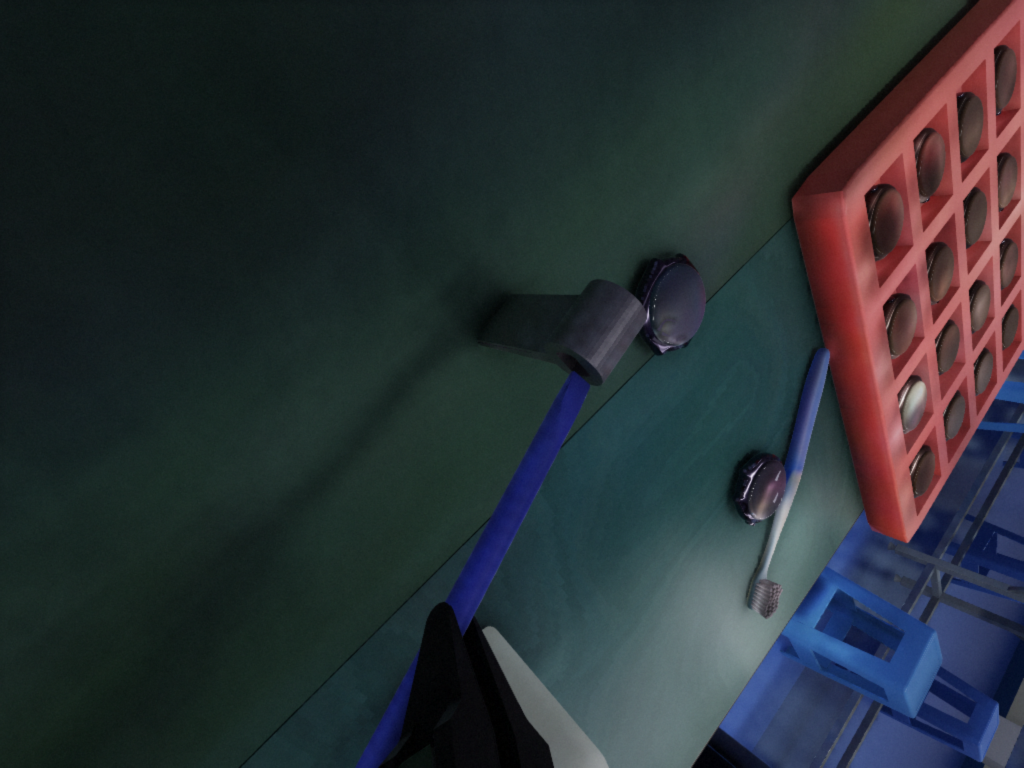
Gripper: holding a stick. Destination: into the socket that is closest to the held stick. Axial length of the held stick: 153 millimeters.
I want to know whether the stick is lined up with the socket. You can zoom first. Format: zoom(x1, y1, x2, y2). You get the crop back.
zoom(520, 340, 640, 460)
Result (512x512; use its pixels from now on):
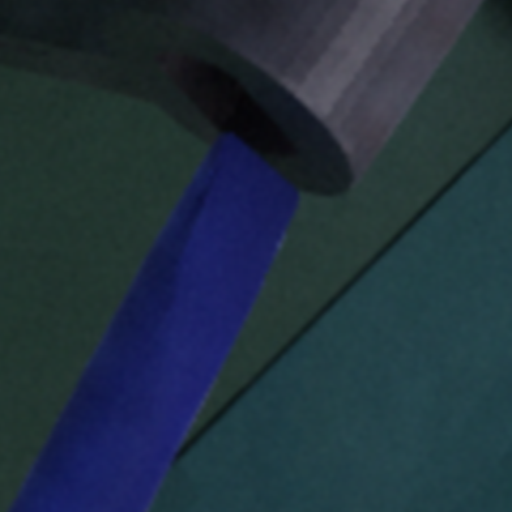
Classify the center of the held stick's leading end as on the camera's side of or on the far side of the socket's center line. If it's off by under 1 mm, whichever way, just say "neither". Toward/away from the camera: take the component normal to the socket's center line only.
camera's side
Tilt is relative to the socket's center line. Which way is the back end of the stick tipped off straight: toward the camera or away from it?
The back end is tipped toward the camera.
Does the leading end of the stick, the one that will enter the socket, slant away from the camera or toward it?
away
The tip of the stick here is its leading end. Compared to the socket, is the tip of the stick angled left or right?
Left.
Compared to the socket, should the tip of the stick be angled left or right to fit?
Right.
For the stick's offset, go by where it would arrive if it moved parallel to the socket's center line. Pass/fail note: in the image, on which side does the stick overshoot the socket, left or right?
Right
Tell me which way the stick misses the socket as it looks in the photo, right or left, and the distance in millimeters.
Right, 5 millimeters
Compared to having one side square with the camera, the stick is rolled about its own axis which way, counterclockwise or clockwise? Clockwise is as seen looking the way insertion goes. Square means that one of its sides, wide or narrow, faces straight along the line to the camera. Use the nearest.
clockwise
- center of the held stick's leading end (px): (262, 161)
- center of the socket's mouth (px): (225, 104)
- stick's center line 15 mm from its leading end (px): (170, 336)
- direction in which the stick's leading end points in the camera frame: [0.48, -0.82, 0.31]
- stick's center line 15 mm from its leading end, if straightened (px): (146, 328)
